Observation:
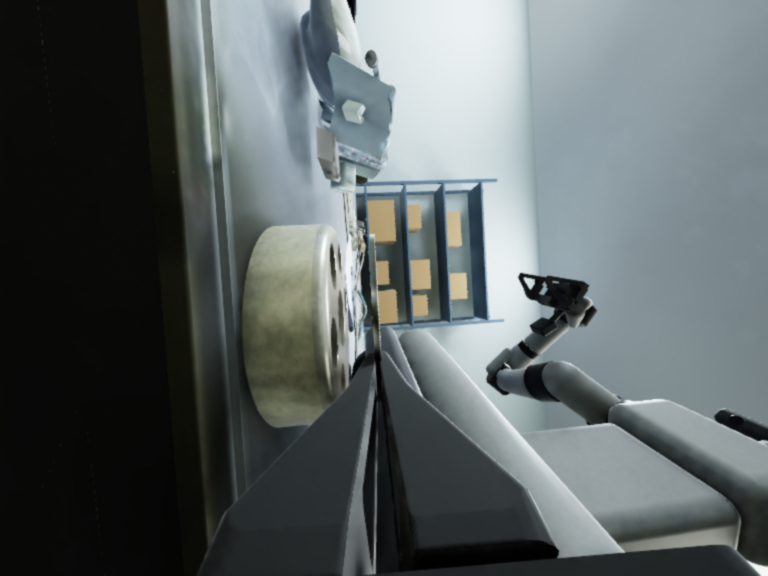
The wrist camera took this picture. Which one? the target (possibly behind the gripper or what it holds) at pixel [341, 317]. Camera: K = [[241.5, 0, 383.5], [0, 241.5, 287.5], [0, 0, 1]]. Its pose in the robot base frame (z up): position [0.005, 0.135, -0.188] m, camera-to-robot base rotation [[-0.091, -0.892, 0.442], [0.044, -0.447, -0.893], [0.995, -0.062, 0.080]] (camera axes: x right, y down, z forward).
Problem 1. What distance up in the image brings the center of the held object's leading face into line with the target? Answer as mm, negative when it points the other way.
0
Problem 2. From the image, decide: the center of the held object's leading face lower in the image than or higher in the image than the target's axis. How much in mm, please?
0 mm
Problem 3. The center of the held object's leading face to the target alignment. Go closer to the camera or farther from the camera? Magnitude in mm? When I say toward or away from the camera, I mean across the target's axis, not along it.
Unclear from this view: somewhere between 15 mm closer and 9 mm farther. A closer look or another angle would help.
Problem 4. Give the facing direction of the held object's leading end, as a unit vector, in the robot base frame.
[0.03, -0.05, -1.00]
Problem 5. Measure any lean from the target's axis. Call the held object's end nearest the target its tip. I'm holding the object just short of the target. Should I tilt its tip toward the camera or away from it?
Toward the camera.
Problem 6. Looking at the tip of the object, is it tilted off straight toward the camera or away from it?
Away
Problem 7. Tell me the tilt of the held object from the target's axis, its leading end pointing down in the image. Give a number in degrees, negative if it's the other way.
-1
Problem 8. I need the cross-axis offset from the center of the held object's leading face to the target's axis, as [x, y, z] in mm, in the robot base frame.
[0.2, -0.6, 0.0]
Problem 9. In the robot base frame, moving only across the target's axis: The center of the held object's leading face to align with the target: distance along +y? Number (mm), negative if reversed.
-1
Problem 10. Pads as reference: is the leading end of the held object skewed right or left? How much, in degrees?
Can't tell exactly from this view: somewhere between 131° left and 78° left. A closer look or another angle would help.
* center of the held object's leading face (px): [374, 315]
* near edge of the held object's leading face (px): [372, 315]
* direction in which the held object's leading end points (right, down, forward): [-1.00, 0.06, -0.03]
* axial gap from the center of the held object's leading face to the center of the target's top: 19 mm
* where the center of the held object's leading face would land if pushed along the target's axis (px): [341, 317]
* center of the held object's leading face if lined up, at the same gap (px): [374, 315]
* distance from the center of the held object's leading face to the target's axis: 1 mm
